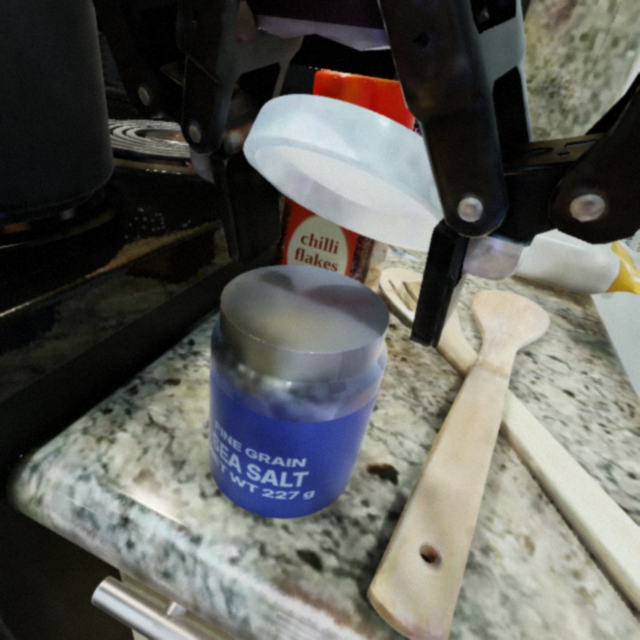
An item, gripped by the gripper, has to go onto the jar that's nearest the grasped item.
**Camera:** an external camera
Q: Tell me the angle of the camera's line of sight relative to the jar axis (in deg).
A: 60
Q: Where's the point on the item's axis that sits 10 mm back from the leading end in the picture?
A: (362, 172)
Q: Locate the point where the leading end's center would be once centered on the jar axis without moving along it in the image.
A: (321, 197)
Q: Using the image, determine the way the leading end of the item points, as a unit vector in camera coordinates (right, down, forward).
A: [-0.41, 0.91, 0.03]
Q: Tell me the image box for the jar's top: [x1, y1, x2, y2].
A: [220, 263, 390, 352]
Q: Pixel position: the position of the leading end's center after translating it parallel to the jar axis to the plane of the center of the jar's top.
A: (329, 307)
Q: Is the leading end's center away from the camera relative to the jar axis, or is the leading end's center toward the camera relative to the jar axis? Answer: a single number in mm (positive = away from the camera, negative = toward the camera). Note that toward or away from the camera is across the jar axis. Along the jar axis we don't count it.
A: -2
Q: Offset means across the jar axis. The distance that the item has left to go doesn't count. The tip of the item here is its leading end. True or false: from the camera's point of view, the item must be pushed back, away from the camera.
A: True
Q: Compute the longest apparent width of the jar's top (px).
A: 171
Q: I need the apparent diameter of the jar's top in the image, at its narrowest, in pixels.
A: 86
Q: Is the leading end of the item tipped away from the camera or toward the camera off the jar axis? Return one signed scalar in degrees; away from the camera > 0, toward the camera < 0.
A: -30
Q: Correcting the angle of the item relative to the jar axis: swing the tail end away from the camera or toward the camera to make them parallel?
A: Toward
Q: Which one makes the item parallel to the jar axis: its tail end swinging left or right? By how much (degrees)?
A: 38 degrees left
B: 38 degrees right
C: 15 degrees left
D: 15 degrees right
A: C
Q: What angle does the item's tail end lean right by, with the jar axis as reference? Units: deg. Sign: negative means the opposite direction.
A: 15
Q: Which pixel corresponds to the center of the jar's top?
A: (307, 300)
